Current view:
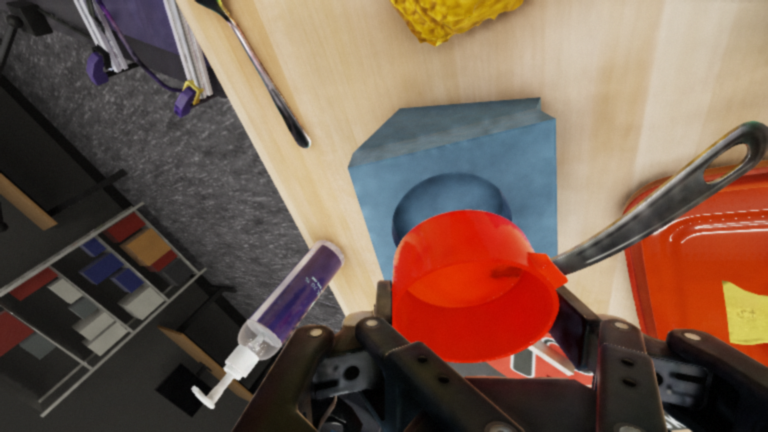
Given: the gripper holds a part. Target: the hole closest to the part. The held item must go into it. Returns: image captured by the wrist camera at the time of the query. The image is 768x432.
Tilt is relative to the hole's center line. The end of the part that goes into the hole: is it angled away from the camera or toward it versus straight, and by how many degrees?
Toward the camera, 7.1°

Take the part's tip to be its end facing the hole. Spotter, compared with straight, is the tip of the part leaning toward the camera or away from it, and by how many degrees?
Toward the camera, 7.1°

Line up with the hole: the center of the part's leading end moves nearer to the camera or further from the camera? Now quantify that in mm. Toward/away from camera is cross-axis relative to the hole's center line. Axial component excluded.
1.0 mm further
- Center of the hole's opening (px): (450, 228)
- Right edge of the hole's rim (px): (511, 212)
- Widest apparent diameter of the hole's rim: 121 px
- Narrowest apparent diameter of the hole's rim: 101 px
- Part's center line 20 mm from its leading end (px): (466, 291)
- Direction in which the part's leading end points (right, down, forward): [0.04, -0.59, 0.81]
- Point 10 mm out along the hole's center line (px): (453, 236)
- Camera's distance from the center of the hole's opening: 21.3 cm
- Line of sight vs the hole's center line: 32.0°
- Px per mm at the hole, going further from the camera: 1.4
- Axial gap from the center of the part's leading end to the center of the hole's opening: 36.9 mm
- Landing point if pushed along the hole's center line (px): (450, 227)
